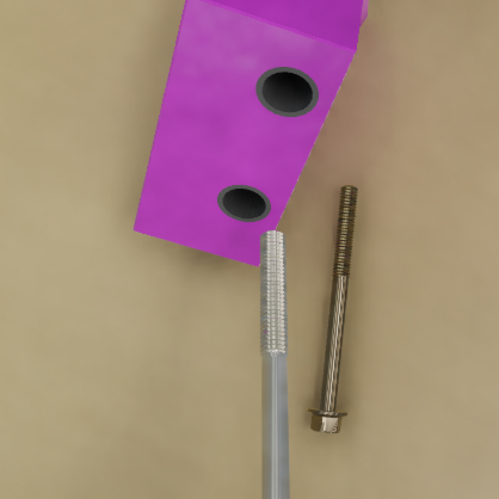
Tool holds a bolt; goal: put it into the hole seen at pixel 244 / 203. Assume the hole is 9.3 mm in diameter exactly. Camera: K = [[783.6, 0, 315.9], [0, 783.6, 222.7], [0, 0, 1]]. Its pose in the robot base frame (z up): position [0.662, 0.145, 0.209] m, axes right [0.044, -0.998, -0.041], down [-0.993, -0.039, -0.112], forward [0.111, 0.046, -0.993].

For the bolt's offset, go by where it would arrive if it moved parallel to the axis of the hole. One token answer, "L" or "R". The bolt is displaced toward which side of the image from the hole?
R
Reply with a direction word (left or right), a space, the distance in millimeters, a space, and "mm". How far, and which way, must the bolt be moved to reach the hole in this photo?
left 6.8 mm
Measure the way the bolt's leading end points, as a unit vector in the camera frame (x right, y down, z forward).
[-0.04, -0.83, 0.55]
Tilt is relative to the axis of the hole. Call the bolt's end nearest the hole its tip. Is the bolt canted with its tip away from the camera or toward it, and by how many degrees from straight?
Tip toward the camera, 6.0°
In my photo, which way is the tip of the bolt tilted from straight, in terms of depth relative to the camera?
Toward the camera
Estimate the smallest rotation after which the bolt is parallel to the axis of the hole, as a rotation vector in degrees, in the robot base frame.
[-5, 8, -7]
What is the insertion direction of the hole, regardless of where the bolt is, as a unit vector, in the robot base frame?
[0.82, -0.05, -0.57]
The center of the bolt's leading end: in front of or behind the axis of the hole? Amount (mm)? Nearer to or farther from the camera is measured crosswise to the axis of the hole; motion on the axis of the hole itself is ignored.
In front, 13.2 mm
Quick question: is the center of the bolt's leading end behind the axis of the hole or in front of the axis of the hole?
In front
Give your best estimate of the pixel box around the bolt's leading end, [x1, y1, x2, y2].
[259, 227, 285, 241]
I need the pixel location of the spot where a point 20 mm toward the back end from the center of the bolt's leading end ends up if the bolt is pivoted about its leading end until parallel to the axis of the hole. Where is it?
[255, 324]
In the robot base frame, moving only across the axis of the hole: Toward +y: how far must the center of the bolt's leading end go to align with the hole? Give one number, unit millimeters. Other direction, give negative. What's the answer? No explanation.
9.4
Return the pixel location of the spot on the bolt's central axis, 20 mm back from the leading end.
[273, 333]
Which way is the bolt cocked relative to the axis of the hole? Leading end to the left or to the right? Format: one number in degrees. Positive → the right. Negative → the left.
-10.1
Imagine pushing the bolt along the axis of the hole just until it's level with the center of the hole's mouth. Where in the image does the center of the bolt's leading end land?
[286, 168]
